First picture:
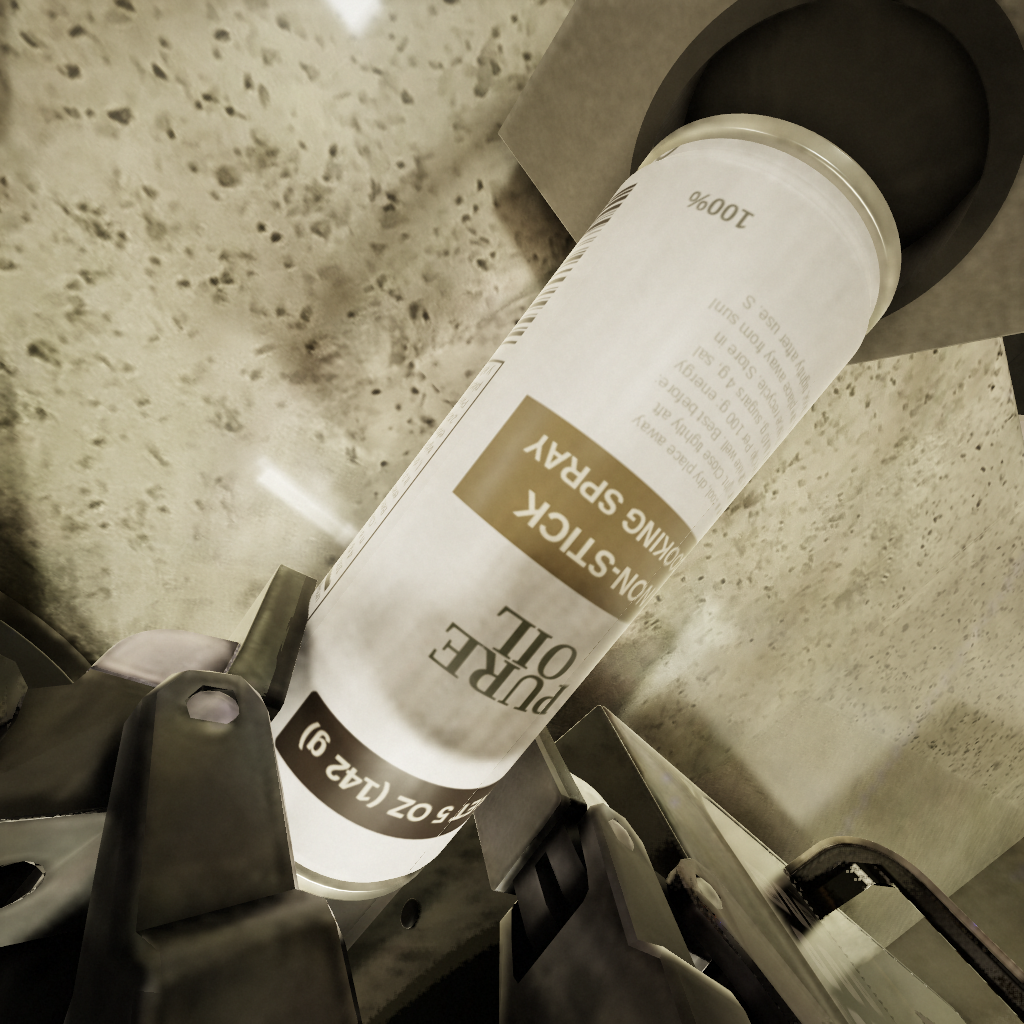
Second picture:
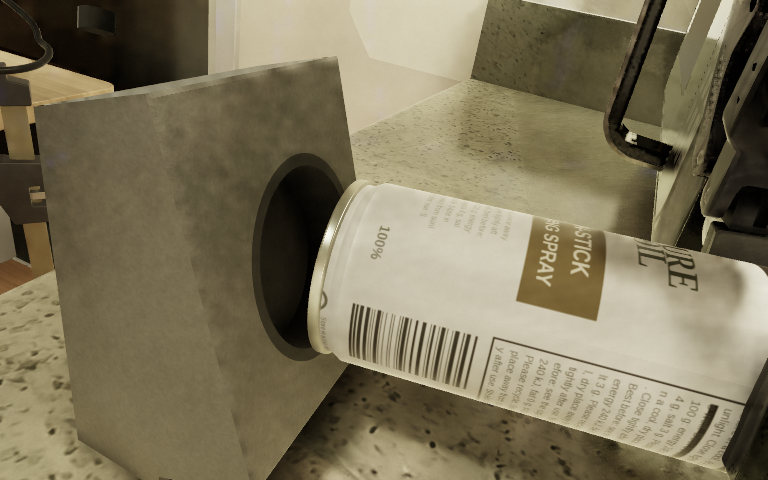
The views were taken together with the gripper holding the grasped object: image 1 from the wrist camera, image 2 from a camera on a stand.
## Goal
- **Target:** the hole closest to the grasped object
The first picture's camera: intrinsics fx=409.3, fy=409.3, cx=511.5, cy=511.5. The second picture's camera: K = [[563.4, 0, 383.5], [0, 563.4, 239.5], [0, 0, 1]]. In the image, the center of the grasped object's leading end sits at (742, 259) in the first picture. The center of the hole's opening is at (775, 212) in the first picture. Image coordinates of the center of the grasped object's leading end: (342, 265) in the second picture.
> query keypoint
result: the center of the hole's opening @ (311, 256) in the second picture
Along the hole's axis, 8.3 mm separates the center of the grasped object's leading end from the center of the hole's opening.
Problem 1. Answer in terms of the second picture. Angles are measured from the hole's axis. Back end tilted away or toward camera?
away

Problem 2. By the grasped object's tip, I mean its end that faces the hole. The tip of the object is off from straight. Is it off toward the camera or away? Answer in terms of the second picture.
toward

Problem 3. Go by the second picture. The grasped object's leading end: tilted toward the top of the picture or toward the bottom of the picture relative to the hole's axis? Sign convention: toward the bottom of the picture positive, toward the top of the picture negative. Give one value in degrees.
-13

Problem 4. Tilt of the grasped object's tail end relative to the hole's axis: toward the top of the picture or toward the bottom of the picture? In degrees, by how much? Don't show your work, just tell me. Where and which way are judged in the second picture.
down, 13°

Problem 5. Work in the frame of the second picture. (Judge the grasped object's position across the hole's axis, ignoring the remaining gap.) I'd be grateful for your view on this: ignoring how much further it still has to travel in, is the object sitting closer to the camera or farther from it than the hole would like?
farther

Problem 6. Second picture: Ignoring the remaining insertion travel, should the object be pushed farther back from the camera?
No.
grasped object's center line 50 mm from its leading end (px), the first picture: (577, 467)
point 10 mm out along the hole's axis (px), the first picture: (751, 248)
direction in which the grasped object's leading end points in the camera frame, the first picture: [0.62, -0.78, -0.07]
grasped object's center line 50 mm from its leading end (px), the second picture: (513, 309)
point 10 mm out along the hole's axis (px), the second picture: (342, 257)
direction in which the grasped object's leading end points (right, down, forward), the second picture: [-0.95, -0.23, 0.20]
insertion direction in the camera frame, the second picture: [-0.93, 0.00, 0.37]
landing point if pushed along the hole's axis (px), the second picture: (316, 264)
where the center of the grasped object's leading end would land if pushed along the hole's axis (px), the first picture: (761, 230)
